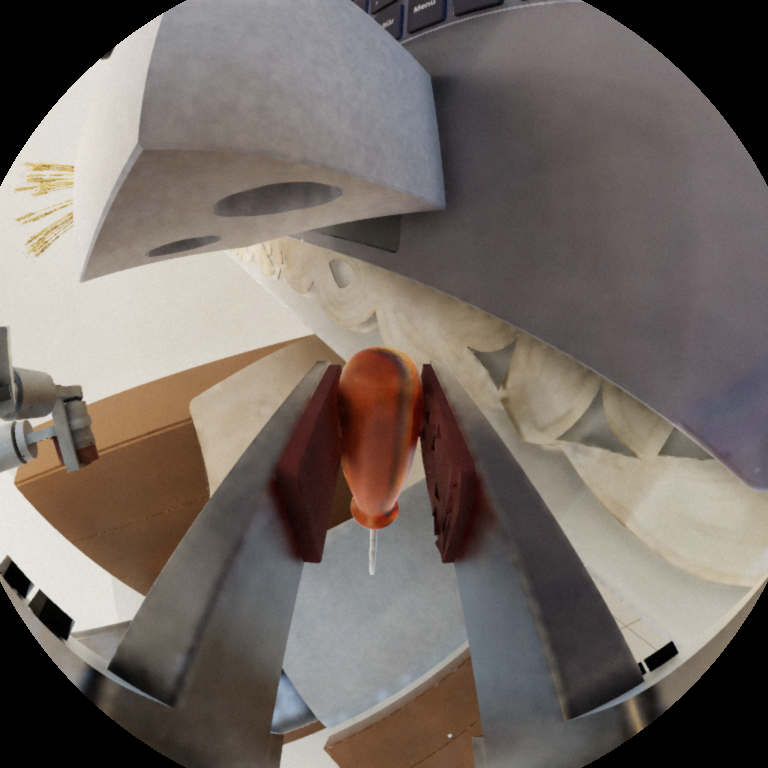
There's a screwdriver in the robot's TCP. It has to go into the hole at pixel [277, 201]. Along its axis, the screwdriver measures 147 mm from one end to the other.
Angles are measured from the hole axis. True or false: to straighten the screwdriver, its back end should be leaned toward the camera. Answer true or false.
true

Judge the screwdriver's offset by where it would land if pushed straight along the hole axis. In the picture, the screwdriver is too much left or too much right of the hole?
Too much right

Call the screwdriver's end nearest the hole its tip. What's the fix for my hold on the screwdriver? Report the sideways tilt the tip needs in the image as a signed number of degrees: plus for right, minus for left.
-4.0°

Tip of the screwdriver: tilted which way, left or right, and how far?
4.0° to the right
